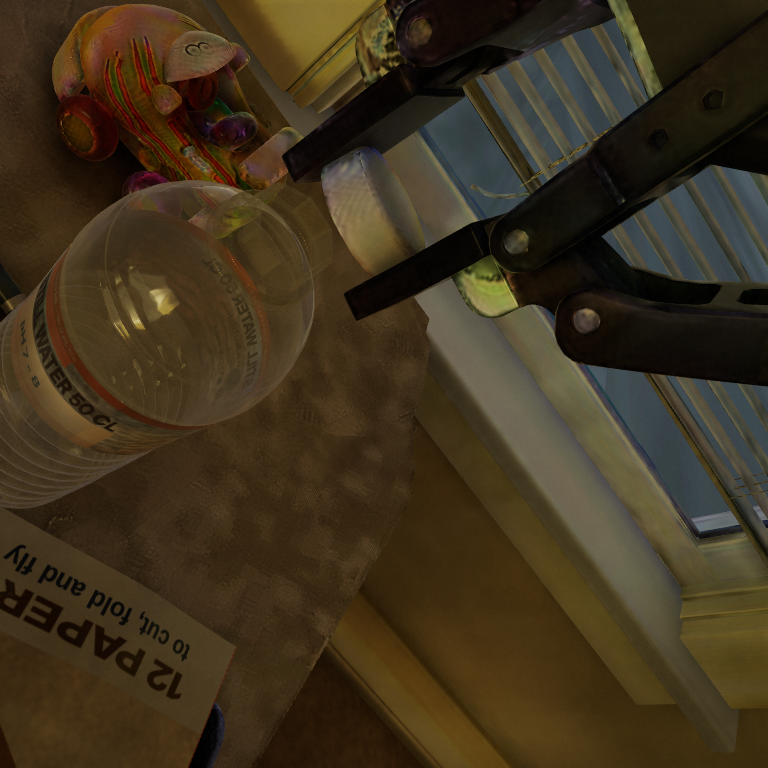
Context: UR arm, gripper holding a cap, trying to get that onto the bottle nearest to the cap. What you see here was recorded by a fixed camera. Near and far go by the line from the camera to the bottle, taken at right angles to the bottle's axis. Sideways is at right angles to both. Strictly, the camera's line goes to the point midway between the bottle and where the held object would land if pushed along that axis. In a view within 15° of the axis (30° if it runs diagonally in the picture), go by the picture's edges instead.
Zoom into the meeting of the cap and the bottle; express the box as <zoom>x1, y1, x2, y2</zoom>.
<zoom>180, 120, 450, 390</zoom>
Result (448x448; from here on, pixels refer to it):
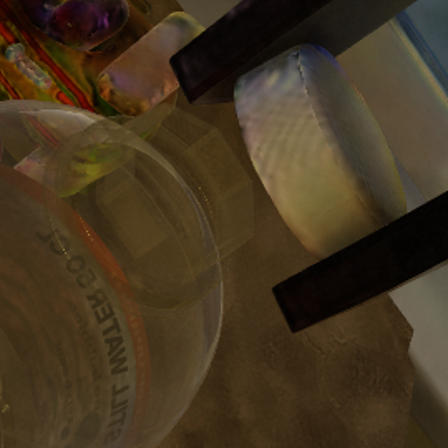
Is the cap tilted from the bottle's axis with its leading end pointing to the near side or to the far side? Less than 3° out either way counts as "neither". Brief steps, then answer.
If it were straight, the cap would be seen about 53° from end-on
It's seen about 74° from end-on
Its back end leans 74 - 53 = 21° to the far side, so its leading end points to the near side
Answer: near side
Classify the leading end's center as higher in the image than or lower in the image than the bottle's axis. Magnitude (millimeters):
lower, 6.7 mm
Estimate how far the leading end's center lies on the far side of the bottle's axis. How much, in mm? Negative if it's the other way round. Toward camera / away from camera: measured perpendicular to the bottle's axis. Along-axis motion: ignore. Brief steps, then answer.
Leading end at [292, 172], bottle at [193, 180]
Gap along the axis ≈ 12.0 mm
Pushed straight on, it lands at [236, 210]
Its miss has a component of 19.1 px to the far side
Scale that way ≈ 4.56 px/mm
Offset = 19.1 / 4.56 = 4.2 mm
Answer: 4.2
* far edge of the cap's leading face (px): [312, 151]
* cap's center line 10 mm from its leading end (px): [355, 138]
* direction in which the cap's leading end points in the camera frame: [-0.86, 0.38, 0.34]
